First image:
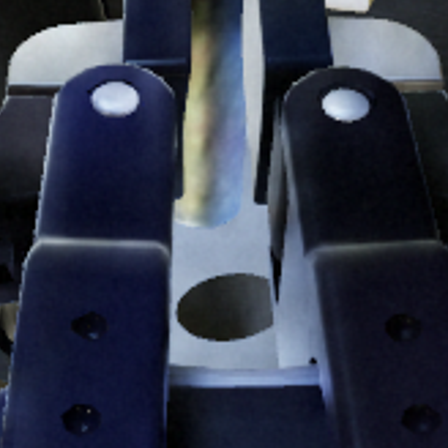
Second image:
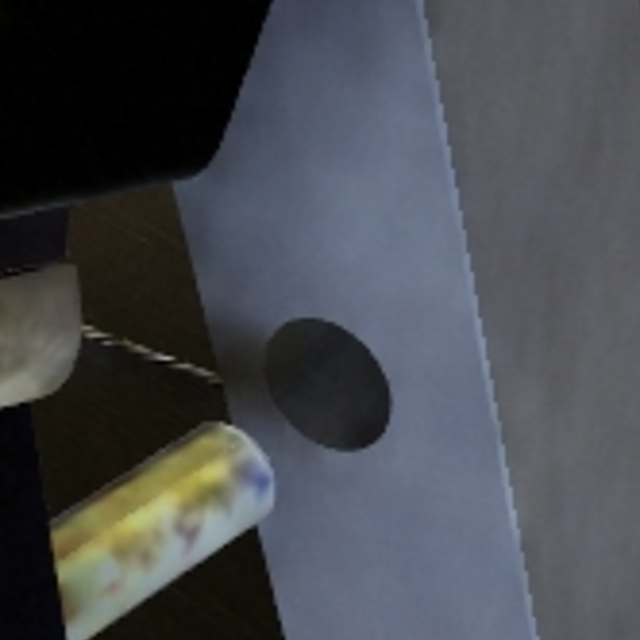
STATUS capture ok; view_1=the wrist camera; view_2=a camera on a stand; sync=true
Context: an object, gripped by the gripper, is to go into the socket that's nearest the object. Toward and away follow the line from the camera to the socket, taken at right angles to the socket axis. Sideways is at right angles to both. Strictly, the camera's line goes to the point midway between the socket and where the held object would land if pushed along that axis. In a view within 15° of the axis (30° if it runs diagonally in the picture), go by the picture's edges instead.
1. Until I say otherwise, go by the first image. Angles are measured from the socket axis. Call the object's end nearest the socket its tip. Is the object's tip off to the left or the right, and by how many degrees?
The left, 10°

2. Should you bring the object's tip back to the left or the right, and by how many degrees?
The right, 10°

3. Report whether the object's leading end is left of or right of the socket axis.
Left

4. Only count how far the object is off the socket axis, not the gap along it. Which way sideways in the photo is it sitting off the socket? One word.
left

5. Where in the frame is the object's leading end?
(201, 209)

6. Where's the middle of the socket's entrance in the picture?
(230, 306)

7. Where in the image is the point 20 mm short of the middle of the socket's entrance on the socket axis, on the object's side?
(211, 198)

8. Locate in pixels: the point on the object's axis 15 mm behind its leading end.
(204, 120)

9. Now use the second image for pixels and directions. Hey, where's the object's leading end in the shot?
(240, 466)

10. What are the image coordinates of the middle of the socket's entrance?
(326, 385)

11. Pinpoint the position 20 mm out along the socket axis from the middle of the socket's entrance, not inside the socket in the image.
(220, 475)

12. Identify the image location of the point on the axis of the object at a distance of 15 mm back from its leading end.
(131, 538)

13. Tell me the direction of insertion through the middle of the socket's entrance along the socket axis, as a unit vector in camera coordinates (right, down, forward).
[0.56, -0.47, 0.68]

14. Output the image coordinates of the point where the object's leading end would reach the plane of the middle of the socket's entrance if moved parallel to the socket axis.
(338, 382)

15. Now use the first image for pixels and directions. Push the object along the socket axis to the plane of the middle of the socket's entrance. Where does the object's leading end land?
(219, 309)
